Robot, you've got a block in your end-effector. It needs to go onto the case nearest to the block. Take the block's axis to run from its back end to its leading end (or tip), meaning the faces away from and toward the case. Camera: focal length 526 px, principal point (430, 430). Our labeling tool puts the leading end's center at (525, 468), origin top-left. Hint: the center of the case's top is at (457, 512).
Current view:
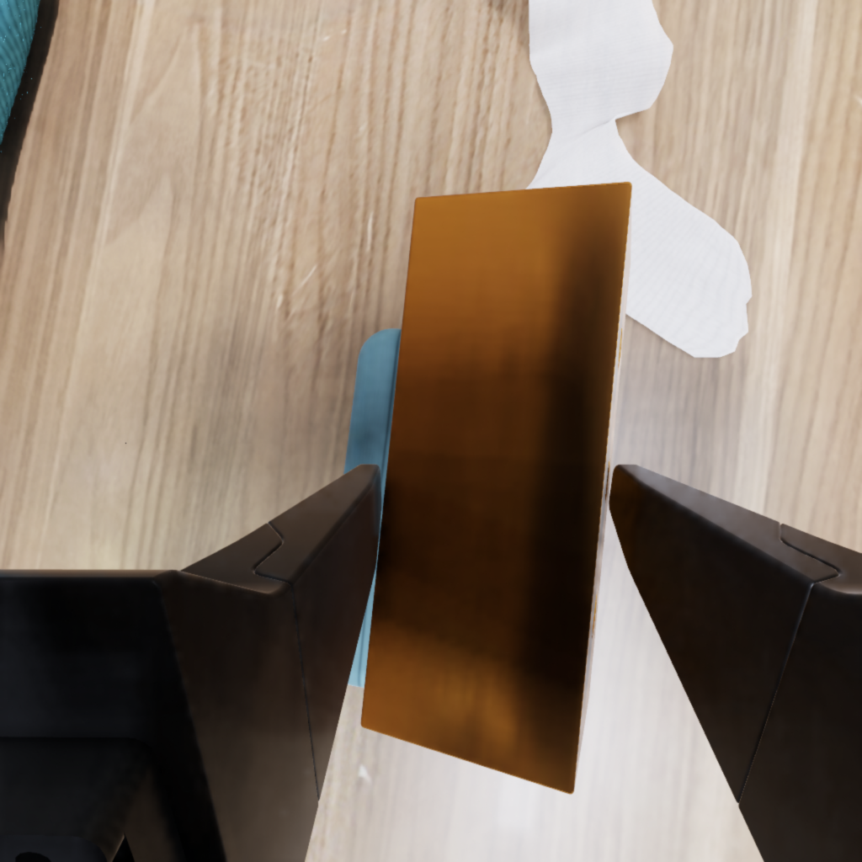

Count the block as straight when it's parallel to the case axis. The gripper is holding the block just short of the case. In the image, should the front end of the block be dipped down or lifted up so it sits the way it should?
down
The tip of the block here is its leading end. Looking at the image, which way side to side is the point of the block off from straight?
Right
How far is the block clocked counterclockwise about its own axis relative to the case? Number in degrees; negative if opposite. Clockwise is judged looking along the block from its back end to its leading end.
0
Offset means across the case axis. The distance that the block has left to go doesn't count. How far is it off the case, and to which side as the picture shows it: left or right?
18.3 mm to the right
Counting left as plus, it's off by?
-18.3 mm
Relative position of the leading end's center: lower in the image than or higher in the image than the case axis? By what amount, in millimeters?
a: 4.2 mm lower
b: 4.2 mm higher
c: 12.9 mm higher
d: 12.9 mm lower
c
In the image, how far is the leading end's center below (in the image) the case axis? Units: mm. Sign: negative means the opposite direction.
-12.9
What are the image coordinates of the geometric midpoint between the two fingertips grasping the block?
(484, 488)
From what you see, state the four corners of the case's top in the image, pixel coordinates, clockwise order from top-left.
(369, 331), (590, 353), (554, 711), (323, 673)
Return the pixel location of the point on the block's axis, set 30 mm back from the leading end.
(498, 470)
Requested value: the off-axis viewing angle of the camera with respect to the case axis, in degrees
4 deg
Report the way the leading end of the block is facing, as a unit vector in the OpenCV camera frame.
[0.35, 0.05, 0.94]
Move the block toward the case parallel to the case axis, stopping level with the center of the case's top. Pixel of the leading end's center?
(517, 470)
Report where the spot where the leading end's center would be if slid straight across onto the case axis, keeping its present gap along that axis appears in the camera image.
(452, 520)
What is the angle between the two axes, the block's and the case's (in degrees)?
15 deg
